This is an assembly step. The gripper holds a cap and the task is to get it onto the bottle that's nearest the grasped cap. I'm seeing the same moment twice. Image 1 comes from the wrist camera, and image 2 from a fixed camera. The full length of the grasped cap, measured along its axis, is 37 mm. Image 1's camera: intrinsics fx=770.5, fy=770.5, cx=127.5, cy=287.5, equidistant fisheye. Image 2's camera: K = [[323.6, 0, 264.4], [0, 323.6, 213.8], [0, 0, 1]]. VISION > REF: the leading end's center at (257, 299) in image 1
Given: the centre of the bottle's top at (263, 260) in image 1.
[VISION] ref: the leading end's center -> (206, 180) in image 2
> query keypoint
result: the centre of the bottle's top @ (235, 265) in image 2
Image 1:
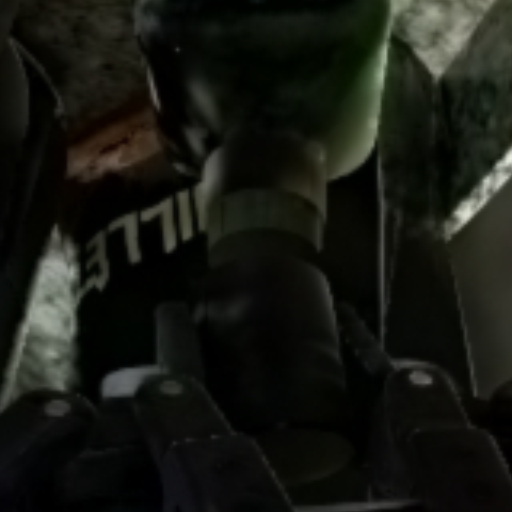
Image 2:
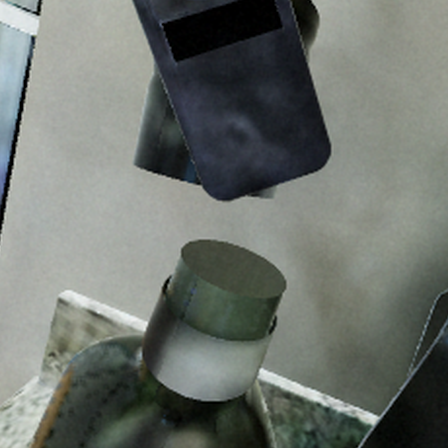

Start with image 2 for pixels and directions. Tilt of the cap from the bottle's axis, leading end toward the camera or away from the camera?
toward
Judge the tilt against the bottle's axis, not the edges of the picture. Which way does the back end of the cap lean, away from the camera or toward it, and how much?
Away from the camera, 6.8 degrees.
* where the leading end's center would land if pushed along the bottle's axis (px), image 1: (259, 228)
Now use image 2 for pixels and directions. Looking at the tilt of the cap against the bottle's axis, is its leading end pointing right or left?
right
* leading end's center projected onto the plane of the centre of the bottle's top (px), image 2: (182, 254)
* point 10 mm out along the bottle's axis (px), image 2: (249, 229)
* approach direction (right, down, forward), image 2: [-0.35, 0.91, 0.24]
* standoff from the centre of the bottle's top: 18.6 mm
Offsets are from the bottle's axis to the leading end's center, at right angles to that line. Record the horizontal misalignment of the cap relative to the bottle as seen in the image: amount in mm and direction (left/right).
12.9 mm left
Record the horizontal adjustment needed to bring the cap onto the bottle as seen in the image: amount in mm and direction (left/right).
12.9 mm right
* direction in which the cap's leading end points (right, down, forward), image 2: [-0.25, 0.96, 0.13]
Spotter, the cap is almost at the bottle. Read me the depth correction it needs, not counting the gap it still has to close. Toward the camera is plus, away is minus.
-3.9 mm
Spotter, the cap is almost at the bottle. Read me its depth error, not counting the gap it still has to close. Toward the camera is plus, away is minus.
+3.9 mm
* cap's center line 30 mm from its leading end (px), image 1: (274, 427)
